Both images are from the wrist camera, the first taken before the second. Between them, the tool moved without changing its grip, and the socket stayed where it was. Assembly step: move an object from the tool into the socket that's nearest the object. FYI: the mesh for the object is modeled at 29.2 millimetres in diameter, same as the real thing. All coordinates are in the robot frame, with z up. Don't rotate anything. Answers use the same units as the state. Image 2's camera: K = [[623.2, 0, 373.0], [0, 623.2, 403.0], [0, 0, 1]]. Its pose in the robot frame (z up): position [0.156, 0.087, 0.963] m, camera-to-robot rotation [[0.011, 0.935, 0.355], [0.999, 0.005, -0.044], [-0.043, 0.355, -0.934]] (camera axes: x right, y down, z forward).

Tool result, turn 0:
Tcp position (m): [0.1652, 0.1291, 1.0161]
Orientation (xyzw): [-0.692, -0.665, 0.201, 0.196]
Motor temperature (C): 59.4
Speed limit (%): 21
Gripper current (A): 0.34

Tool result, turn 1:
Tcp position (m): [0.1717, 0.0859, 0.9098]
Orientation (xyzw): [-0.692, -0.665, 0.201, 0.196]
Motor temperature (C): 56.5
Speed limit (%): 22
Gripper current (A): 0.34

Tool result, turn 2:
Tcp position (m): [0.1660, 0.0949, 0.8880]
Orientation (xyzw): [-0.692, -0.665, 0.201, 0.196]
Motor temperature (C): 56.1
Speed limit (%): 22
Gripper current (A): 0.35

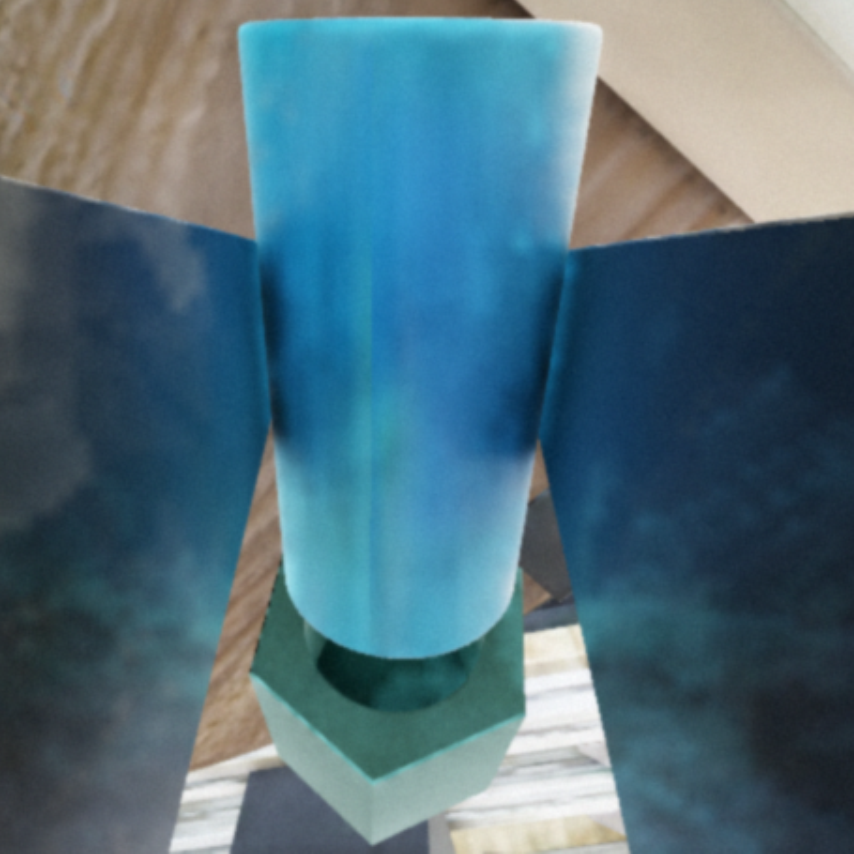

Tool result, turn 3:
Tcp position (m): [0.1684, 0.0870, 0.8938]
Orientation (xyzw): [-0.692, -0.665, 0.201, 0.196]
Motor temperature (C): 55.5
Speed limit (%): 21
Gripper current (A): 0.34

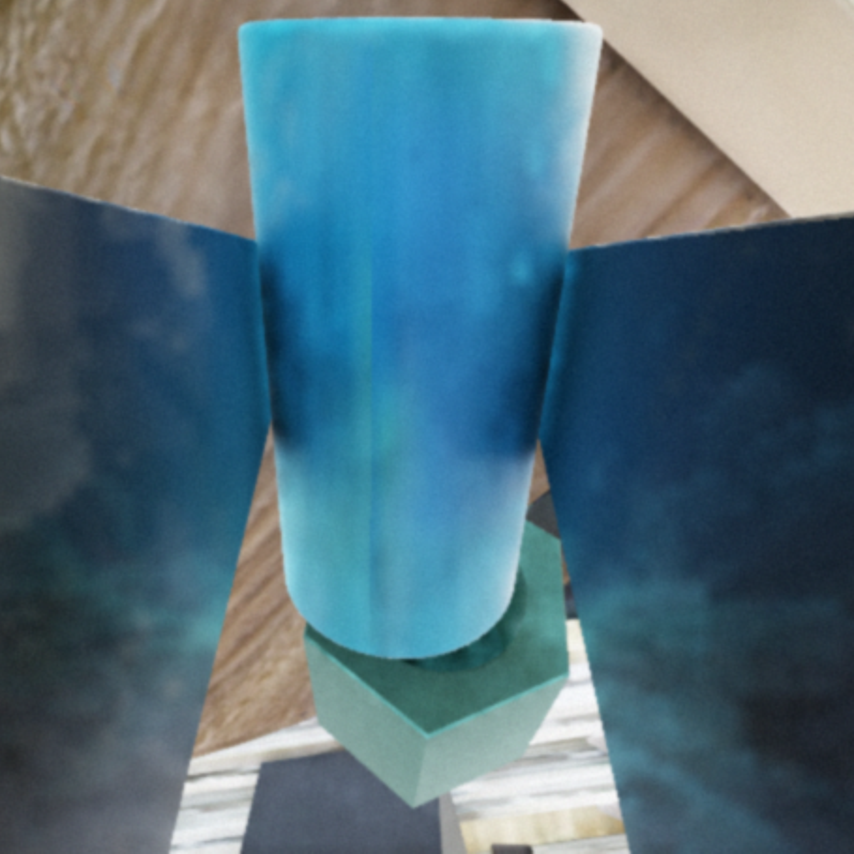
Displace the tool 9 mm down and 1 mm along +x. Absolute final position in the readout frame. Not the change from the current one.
[0.1694, 0.0870, 0.8848]
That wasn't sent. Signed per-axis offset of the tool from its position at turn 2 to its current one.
[0.0024, -0.0079, 0.0058]
